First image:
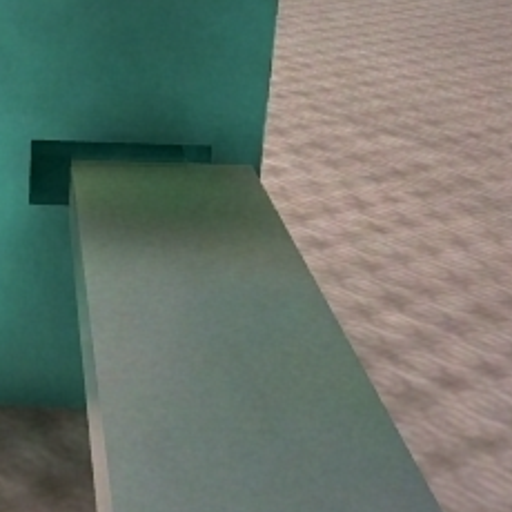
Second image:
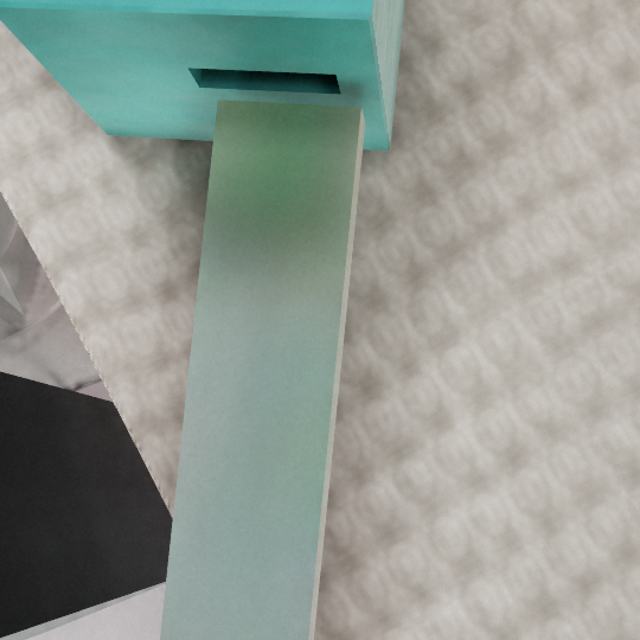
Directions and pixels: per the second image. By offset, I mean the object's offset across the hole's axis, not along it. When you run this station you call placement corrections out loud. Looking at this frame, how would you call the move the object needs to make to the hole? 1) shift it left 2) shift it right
1
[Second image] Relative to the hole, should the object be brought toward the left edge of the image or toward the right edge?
It should be brought toward the left edge.
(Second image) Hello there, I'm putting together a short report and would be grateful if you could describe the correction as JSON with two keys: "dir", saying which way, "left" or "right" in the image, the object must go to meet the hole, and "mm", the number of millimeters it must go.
{"dir": "left", "mm": 4.5}
